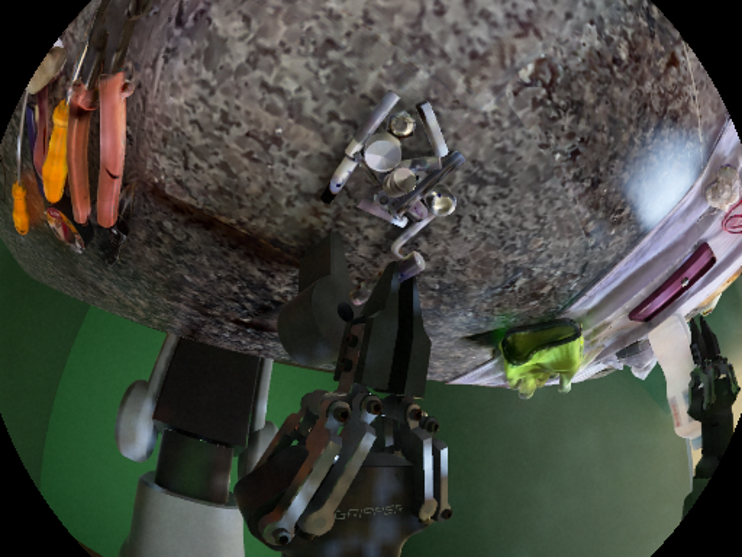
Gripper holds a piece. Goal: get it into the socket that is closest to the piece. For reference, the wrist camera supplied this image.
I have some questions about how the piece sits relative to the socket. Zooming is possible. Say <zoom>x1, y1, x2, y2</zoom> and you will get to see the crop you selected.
<zoom>260, 210, 410, 360</zoom>
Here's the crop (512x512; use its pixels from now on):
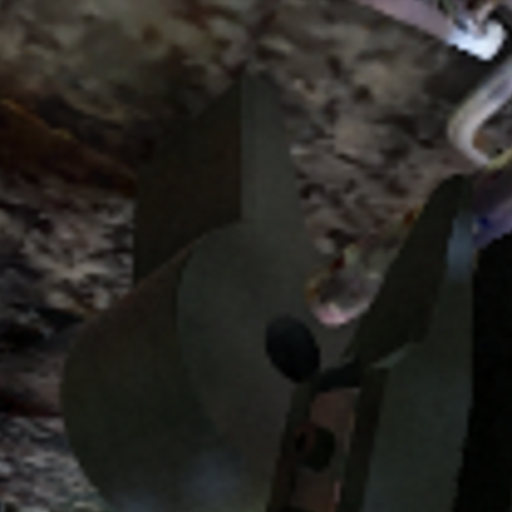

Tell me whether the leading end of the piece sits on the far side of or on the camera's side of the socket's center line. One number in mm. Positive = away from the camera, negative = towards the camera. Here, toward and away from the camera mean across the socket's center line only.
3.4

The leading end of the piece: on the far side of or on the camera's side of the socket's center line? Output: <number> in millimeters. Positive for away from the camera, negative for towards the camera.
3.4

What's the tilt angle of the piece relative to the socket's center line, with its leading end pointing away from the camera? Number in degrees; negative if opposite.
-1

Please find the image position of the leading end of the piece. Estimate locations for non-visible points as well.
(322, 298)

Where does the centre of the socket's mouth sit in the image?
(292, 348)

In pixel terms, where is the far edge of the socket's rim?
(314, 336)

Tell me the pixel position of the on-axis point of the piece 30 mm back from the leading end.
(463, 216)

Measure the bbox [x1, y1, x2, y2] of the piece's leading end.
[299, 270, 344, 326]

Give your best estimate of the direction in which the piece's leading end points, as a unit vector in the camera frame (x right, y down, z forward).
[-0.72, 0.43, 0.55]

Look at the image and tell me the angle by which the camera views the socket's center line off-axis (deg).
47°

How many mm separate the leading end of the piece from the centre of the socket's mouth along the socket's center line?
8.0 mm

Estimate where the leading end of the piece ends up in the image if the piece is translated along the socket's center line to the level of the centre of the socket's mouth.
(290, 316)

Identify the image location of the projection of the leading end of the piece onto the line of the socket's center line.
(325, 330)

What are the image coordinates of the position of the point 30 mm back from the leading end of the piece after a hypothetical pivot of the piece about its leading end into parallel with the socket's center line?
(461, 216)
